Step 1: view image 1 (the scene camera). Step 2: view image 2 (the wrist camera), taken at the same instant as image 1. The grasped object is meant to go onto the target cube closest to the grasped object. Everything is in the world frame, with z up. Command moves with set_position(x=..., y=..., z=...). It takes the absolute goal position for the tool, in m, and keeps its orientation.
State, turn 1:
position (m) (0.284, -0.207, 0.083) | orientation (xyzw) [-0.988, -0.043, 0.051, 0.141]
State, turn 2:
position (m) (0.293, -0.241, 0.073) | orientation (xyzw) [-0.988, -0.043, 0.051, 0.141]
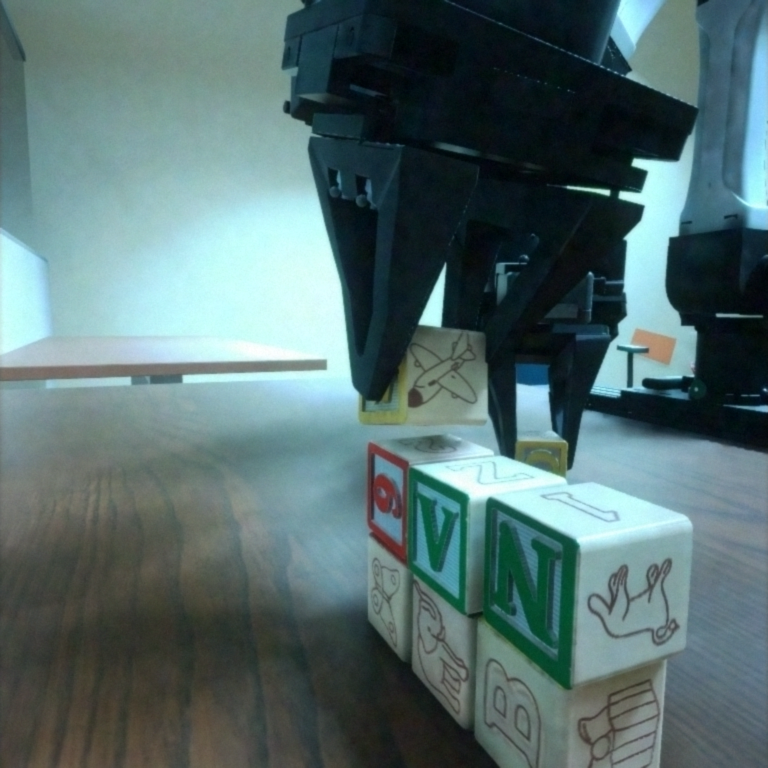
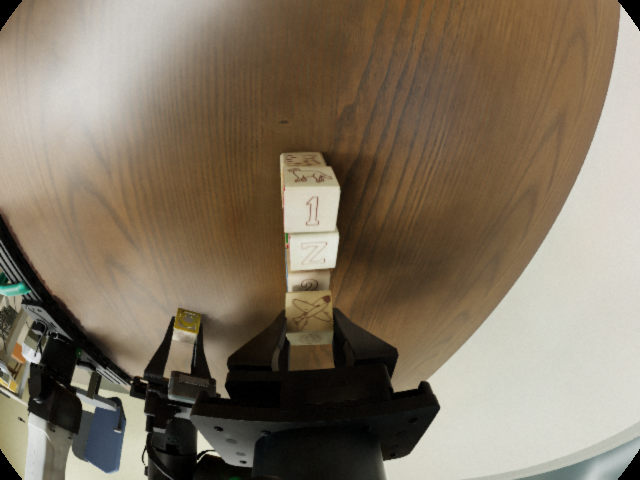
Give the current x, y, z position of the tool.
(0.293, -0.241, 0.073)
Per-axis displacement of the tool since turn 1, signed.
(0.009, -0.034, -0.010)
